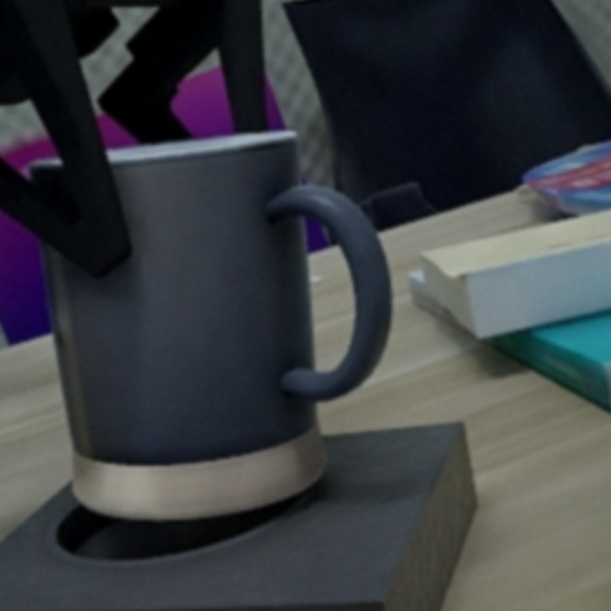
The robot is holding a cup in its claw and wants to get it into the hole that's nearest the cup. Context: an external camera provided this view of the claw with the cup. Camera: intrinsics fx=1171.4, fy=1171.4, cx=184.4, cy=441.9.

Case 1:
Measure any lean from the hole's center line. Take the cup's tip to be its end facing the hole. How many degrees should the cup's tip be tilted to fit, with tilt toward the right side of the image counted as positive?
6°

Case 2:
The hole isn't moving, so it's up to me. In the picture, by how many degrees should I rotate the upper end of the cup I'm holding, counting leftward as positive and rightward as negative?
6°

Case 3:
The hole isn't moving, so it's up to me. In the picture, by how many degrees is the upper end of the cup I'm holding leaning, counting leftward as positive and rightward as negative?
-6°

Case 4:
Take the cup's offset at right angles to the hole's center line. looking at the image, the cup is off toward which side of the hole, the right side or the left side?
the right side

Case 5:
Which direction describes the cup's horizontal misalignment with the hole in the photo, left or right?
Right

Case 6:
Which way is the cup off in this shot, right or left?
It's off to the right.
